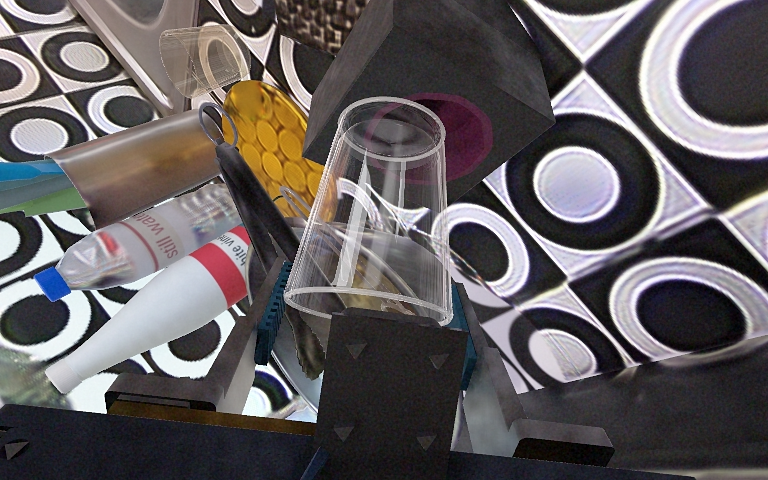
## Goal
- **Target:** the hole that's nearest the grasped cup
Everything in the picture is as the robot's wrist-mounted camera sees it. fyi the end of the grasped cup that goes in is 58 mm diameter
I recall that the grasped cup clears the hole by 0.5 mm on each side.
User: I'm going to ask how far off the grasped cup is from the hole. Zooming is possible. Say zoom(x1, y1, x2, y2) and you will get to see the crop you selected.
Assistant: zoom(190, 0, 560, 370)
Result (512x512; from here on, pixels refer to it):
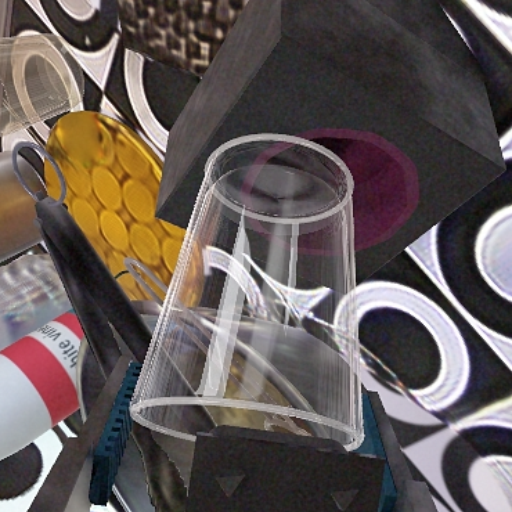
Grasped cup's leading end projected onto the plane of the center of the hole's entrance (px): [279, 168]
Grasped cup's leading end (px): [278, 181]
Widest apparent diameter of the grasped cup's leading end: 150 px
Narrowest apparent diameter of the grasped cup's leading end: 86 px
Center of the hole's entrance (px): [329, 199]

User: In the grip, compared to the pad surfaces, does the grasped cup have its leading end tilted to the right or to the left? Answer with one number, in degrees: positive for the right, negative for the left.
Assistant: 1

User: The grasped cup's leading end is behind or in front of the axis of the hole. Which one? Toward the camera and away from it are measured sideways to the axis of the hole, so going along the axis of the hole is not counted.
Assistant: In front
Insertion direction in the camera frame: [0.03, -0.85, 0.53]
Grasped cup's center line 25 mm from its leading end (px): [270, 244]

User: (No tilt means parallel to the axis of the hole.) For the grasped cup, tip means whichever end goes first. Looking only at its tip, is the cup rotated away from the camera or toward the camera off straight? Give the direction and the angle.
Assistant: Toward the camera, 12°

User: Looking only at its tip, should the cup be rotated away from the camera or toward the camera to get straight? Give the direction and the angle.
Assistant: Away from the camera, 12°

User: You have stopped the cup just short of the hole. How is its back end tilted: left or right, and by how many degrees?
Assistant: Left, 6°
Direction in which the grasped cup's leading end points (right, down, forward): [0.12, -0.93, 0.34]
